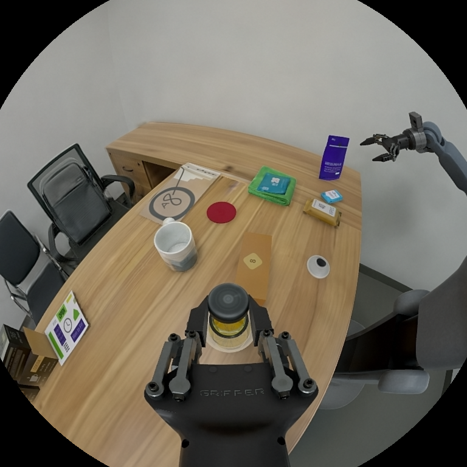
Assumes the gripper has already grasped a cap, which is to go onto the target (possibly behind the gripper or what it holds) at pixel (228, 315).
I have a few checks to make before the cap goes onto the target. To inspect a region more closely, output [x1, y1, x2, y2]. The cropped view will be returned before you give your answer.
[190, 250, 290, 350]
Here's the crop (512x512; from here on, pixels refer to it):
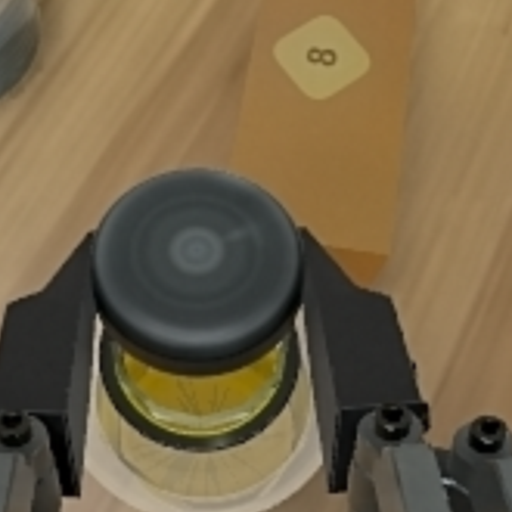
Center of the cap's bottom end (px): [197, 281]
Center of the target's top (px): [199, 336]
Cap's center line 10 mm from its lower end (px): [197, 258]
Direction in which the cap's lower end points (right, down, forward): [-0.01, 0.75, 0.66]
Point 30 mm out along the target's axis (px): [197, 302]
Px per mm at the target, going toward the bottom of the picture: 4.9

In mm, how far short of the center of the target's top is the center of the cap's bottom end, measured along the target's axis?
Unclear when looking along the axis: roughly 0 to 11 mm. A look from the side would help.
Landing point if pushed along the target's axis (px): [198, 287]
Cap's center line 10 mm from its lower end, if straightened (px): [197, 268]
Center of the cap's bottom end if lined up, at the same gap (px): [199, 332]

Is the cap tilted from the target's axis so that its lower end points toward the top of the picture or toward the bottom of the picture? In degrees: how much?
Down, 11°

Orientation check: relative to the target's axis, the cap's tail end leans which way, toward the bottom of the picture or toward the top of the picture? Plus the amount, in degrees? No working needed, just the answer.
Up, 11°

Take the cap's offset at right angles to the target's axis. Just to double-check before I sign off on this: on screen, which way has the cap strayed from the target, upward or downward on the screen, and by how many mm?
Upward, 10.2 mm

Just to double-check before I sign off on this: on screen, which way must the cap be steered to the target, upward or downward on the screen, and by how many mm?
Downward, 10.2 mm
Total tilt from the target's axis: 11°
